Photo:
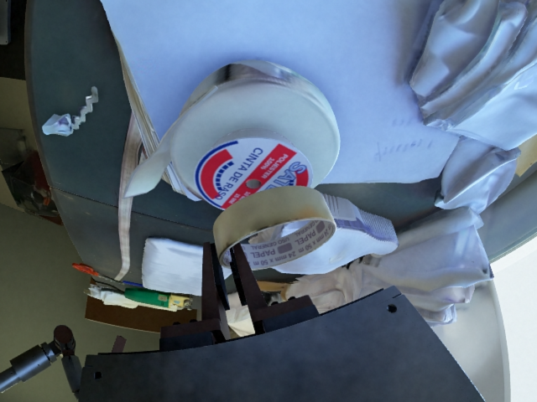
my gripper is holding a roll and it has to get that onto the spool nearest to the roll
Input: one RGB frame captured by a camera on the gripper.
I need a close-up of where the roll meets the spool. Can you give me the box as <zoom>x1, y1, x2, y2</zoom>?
<zoom>150, 100, 370, 320</zoom>
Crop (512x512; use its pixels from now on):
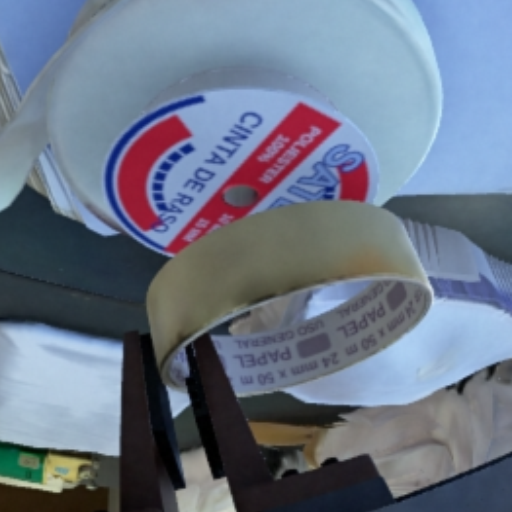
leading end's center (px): (280, 281)
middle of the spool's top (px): (241, 197)
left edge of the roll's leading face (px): (148, 313)
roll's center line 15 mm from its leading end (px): (294, 326)
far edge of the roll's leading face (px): (278, 331)
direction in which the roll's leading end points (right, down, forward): [-0.27, -0.82, 0.51]
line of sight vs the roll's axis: 64°
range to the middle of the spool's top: 15.6 cm
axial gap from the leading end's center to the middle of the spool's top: 18.0 mm
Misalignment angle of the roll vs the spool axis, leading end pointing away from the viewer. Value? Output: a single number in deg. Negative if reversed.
-3
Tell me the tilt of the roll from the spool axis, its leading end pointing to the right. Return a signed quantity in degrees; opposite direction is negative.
-12
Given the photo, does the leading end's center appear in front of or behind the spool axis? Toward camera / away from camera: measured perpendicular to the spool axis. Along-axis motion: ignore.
behind
